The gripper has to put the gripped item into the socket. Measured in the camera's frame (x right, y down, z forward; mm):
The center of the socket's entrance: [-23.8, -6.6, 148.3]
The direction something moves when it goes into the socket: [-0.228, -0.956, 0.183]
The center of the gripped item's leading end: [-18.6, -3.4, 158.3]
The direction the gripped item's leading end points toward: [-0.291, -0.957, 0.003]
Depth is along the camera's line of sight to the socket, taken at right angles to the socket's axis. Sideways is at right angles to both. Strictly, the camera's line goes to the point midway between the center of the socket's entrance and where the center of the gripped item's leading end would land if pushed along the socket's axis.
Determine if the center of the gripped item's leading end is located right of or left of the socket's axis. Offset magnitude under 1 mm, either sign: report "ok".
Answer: Right
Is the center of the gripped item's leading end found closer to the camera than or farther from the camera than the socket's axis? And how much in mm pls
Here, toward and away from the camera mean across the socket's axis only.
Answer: Farther, 9.9 mm
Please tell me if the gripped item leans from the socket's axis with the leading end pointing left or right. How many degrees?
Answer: Left, 5°
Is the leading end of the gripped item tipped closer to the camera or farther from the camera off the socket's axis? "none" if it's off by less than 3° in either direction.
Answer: Closer
